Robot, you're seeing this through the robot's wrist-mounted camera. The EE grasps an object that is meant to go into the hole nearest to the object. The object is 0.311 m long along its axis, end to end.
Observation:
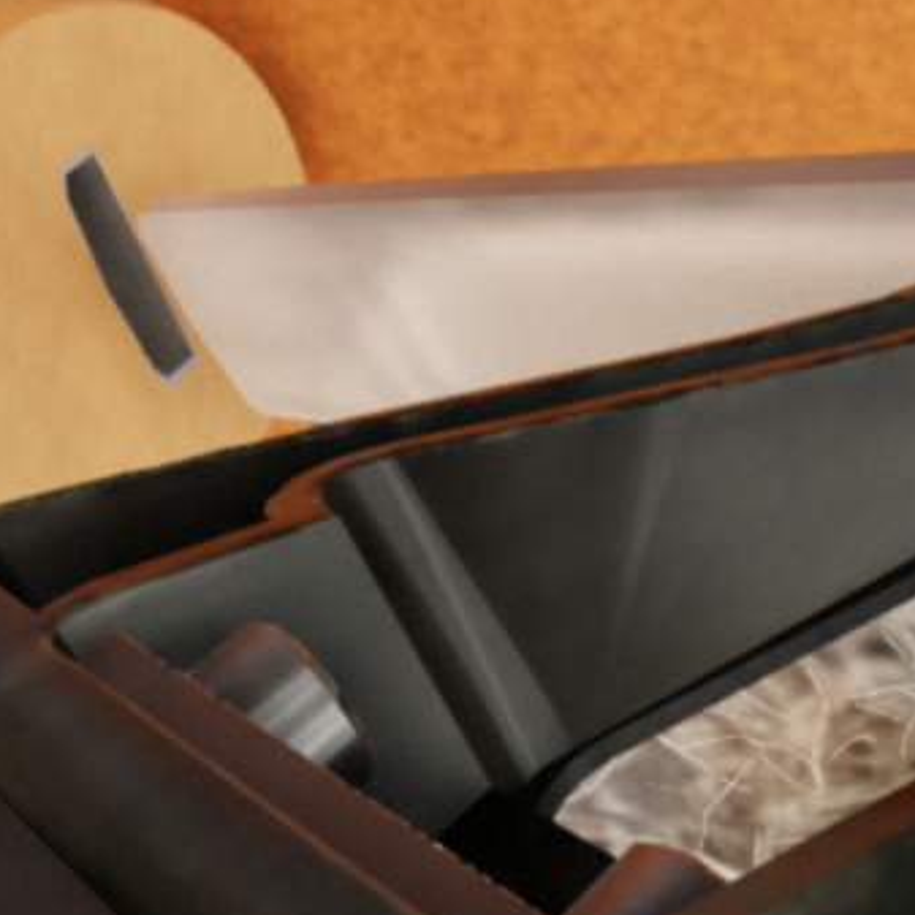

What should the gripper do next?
Tilt the object's tail end 18 deg further from the camera, pivoting on its leading end. Shift the object 0.004 m toward the top of the picture. Then guide it straight in.
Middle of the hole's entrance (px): (126, 272)
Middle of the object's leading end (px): (208, 310)
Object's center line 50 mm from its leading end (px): (446, 326)
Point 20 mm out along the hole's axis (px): (247, 280)
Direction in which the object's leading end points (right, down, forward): [-0.65, 0.06, 0.76]
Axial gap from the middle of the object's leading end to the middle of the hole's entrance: 0.014 m
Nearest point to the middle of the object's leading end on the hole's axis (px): (210, 277)
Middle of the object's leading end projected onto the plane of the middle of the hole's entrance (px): (123, 303)
